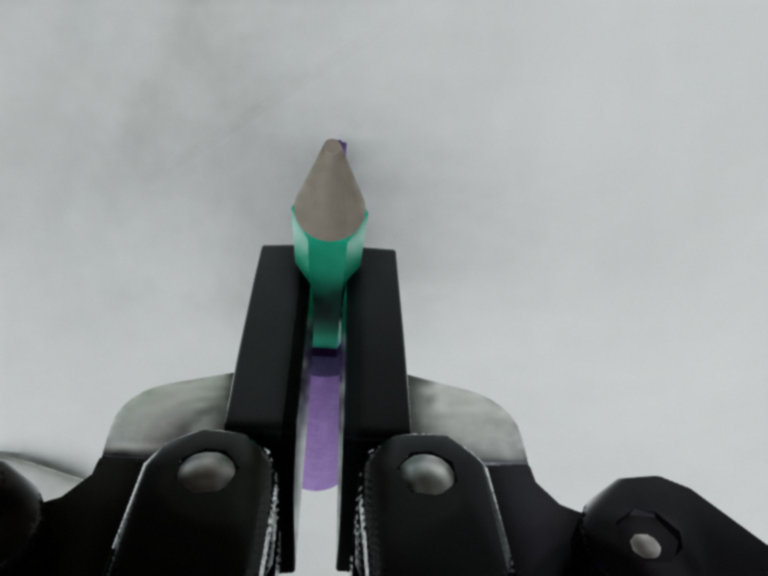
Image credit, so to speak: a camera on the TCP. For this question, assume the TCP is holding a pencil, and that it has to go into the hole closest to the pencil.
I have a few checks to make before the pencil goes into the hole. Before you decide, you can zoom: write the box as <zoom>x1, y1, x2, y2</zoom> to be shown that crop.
<zoom>190, 190, 410, 410</zoom>
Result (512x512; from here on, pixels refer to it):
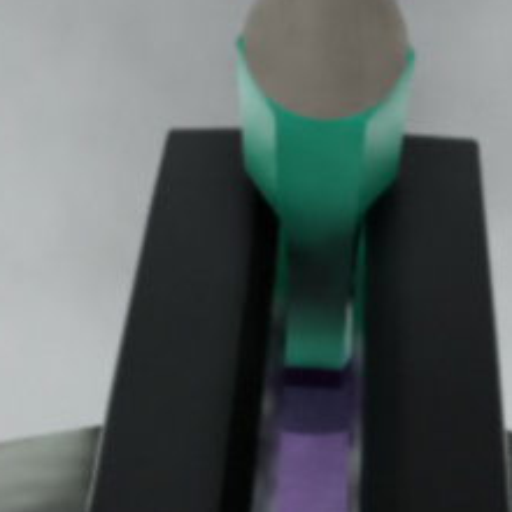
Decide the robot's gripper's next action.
Swing the pencil's rear end 19° away from the camera, pivoting on its leading end. Shift the pencil 0.5 mm toward the camera. Then slide it straight in.
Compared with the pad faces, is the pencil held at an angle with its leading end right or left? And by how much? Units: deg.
0°
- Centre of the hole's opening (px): (312,339)
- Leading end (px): (314,320)
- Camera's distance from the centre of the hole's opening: 13.4 cm
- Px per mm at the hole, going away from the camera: 11.7
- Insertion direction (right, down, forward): [-0.10, 0.60, 0.79]
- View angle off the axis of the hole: 34°
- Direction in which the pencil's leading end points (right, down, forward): [-0.08, 0.31, 0.95]
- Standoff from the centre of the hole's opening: 1.8 mm
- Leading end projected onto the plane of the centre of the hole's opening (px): (313,334)
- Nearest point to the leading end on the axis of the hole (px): (313,325)
